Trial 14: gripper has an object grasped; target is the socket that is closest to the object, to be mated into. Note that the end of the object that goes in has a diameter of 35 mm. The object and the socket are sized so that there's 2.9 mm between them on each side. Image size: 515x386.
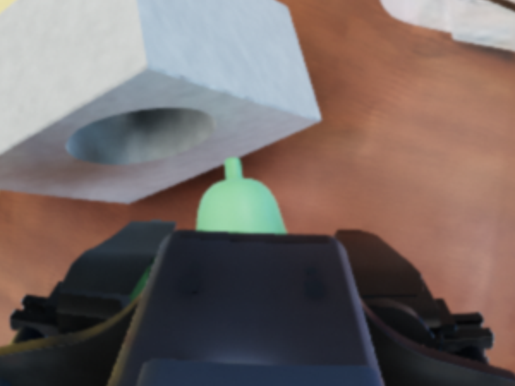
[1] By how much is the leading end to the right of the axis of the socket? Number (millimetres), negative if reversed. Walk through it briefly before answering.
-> Leading end at [232, 158], socket at [141, 138]
Gap along the axis ≈ 9.2 mm
Pushed straight in, it lands at [224, 127]
Its miss has a component of 83.7 px right
Scale that way ≈ 3.73 px/mm
Offset = 83.7 / 3.73 = 22.4 mm
So: 22.4
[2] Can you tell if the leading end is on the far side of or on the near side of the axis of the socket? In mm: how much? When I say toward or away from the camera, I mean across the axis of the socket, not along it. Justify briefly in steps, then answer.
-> Leading end at [232, 158], socket at [141, 138]
Gap along the axis ≈ 9.2 mm
Pushed straight in, it lands at [224, 127]
Its miss has a component of 4.6 px to the far side
Scale that way ≈ 1.24 px/mm
Offset = 4.6 / 1.24 = 3.7 mm
So: 3.7 mm to the far side
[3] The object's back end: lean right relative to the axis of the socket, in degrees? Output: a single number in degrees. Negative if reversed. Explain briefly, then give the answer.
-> Leading end at [232, 158]
10 mm back along its center line: [235, 194]
If it were straight, that would be at [240, 194]
The difference has a component of 4.7 px left
At about 3.83 px/mm, that's 4.7 / 3.83 = 1.2 mm
Its back end leans asin(1.2 / 10) = 7° that way, so its leading end points right
So: -7
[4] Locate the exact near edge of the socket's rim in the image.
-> [130, 111]
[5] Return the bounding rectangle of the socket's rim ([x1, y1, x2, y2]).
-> [66, 107, 216, 164]
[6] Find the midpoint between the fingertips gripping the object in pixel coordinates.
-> [252, 259]
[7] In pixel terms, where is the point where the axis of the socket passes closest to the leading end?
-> [147, 171]
